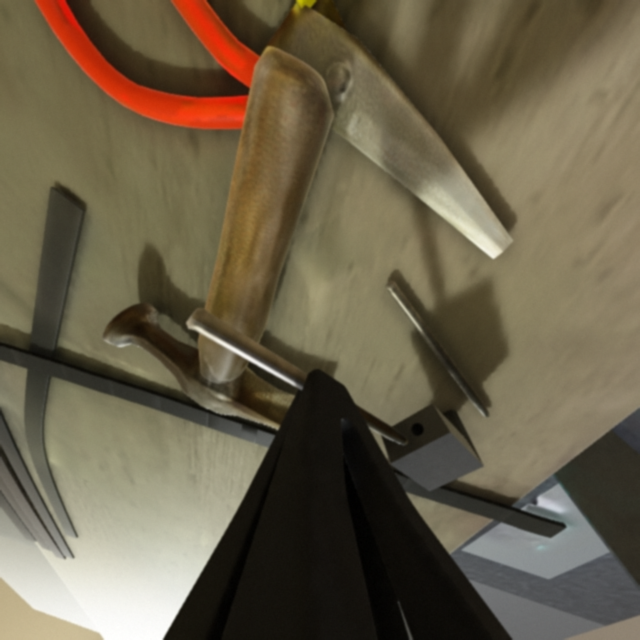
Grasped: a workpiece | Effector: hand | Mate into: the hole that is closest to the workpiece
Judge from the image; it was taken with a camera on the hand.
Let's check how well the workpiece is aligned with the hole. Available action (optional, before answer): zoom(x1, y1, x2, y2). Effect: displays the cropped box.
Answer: zoom(340, 400, 440, 500)
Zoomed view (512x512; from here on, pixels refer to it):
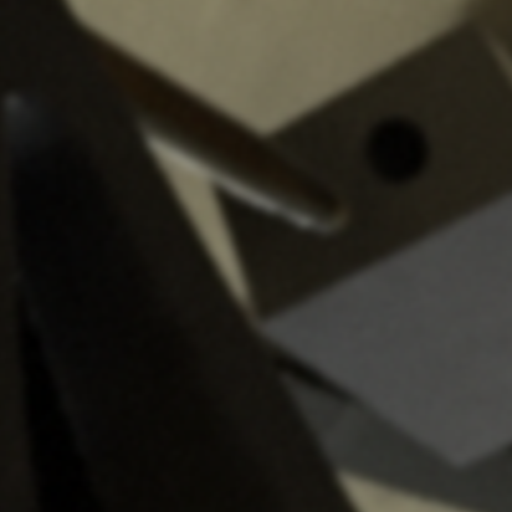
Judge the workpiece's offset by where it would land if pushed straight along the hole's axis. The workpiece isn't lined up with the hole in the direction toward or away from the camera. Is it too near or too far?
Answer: Too far
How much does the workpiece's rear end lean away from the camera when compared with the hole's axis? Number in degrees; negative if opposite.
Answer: -5
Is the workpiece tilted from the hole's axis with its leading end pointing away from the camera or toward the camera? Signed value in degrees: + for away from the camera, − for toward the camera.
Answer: +5
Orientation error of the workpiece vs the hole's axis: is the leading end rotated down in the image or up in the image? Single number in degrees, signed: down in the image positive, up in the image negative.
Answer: -4
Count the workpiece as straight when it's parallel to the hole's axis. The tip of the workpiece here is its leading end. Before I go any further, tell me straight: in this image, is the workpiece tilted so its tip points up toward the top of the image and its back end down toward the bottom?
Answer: Yes
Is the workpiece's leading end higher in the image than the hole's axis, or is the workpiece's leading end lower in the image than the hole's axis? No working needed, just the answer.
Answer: lower
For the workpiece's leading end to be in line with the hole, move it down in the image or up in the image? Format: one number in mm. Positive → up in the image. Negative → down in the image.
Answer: +7.4
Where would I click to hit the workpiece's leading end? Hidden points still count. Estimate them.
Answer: [327, 208]
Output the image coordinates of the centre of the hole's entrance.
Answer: [396, 150]
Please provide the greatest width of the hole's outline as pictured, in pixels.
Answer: 67
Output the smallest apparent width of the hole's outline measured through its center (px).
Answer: 64
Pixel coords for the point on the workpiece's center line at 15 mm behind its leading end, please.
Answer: [234, 154]
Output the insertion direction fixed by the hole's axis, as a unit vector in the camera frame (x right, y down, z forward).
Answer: [0.66, 0.63, 0.41]
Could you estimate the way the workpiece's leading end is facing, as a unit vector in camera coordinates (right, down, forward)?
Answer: [0.66, 0.55, 0.50]
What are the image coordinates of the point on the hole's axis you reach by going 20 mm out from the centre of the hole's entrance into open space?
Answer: [271, 38]
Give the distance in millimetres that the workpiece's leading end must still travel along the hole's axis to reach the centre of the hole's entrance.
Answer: 1.0 mm
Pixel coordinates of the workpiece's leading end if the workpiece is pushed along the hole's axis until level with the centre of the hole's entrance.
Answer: [333, 213]
